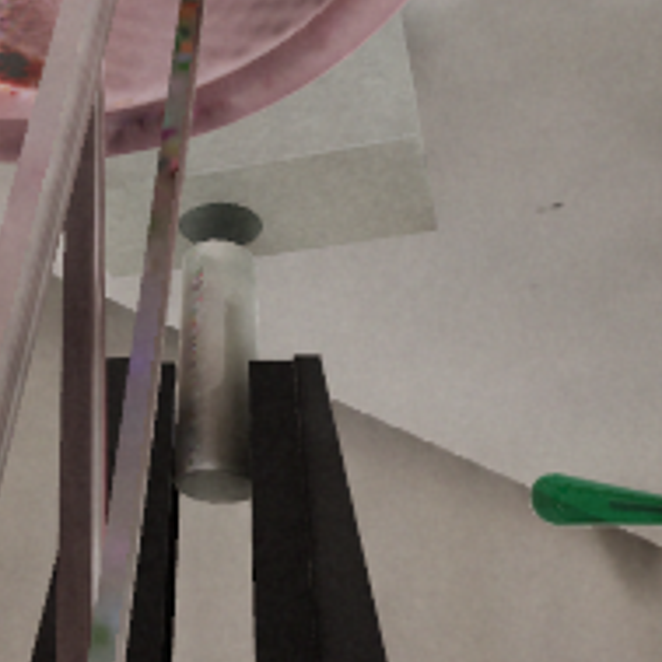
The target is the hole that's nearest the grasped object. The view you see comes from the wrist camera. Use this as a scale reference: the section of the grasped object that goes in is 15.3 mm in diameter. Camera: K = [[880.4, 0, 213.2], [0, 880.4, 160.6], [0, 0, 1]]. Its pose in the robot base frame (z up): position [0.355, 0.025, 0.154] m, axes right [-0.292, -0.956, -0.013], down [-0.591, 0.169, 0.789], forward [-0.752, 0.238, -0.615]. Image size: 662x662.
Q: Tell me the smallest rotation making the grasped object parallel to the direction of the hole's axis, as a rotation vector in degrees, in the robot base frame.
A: [-1, -5, 0]
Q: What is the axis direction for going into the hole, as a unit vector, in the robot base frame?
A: [0.00, 0.00, -1.00]
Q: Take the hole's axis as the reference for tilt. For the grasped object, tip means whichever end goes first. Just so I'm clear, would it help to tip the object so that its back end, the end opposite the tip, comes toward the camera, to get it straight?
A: No
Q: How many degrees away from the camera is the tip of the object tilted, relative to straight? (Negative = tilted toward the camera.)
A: 4°
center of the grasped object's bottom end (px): (219, 257)
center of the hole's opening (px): (220, 226)
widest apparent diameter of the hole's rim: 84 px
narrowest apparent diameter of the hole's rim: 46 px
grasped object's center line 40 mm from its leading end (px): (214, 447)
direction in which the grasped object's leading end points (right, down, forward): [0.03, -0.74, 0.67]
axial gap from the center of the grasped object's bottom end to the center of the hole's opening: 7 mm
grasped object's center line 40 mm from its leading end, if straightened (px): (216, 454)
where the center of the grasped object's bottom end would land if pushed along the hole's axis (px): (219, 226)
